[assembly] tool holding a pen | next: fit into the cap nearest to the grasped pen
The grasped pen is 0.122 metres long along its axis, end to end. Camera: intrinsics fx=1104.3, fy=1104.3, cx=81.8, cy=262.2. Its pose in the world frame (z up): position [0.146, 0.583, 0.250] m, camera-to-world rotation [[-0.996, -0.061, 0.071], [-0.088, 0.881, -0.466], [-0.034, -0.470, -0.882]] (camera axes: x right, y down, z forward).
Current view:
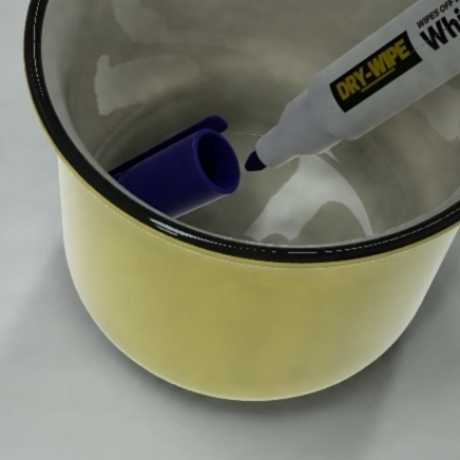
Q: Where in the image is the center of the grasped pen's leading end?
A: (246, 168)
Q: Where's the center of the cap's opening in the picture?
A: (217, 160)
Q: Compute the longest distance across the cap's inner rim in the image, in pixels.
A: 59 px
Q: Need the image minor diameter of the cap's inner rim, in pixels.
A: 34 px
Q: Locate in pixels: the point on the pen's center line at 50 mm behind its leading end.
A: (418, 50)
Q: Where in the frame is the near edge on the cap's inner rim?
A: (201, 168)
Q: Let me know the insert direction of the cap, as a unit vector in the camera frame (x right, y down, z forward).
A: [-0.66, 0.30, 0.68]
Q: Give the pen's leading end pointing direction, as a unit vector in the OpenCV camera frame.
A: [-0.52, 0.37, 0.77]
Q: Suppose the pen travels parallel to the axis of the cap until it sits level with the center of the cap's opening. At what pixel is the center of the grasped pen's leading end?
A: (228, 177)
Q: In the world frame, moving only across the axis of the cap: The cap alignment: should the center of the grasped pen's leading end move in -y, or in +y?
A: -y
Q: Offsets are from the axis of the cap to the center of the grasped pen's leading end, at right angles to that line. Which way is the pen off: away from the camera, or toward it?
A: away
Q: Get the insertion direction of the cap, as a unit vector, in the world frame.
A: [0.69, 0.01, -0.72]
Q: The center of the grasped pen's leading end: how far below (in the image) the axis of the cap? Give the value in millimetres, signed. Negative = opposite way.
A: 4
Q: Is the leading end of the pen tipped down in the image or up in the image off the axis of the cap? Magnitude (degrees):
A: Down, 7°
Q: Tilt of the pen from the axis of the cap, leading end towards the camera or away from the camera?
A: Away
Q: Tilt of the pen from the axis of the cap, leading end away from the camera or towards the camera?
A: Away
